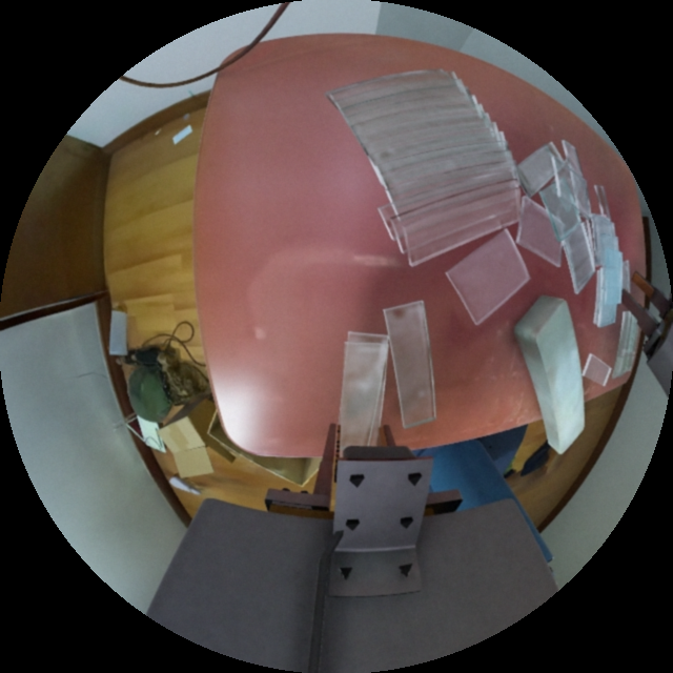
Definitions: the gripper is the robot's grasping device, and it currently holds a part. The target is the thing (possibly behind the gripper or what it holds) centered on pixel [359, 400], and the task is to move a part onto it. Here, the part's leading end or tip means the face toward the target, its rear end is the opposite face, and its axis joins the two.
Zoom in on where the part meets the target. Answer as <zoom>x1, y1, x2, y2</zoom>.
<zoom>260, 280, 470, 490</zoom>
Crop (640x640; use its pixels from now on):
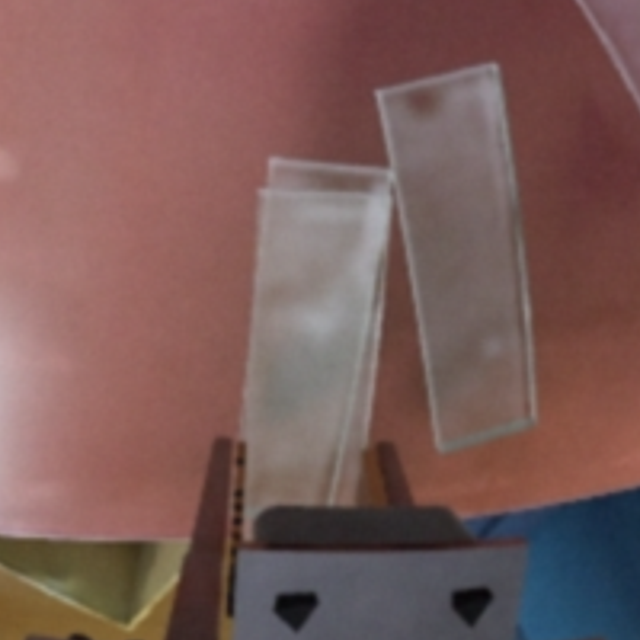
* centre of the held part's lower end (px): [308, 403]
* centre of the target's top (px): [305, 367]
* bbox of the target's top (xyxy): [228, 160, 395, 520]
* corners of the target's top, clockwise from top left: [269, 160], [395, 171], [329, 520], [228, 516]
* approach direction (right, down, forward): [0.00, -0.25, 0.97]
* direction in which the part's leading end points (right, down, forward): [0.03, -0.14, 0.99]
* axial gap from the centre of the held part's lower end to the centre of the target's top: 8 mm
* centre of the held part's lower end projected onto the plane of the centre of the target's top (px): [304, 384]
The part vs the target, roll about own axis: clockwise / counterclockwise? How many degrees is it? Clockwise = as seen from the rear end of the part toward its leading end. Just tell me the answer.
3 degrees counterclockwise
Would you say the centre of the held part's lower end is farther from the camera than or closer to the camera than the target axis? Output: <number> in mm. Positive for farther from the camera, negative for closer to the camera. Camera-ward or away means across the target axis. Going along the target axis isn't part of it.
+4
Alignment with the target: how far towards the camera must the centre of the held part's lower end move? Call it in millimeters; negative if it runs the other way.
+4
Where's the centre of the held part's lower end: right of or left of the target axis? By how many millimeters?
1 mm left
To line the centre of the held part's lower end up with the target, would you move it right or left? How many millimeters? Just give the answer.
1 mm right
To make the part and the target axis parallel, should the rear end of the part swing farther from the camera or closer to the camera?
farther
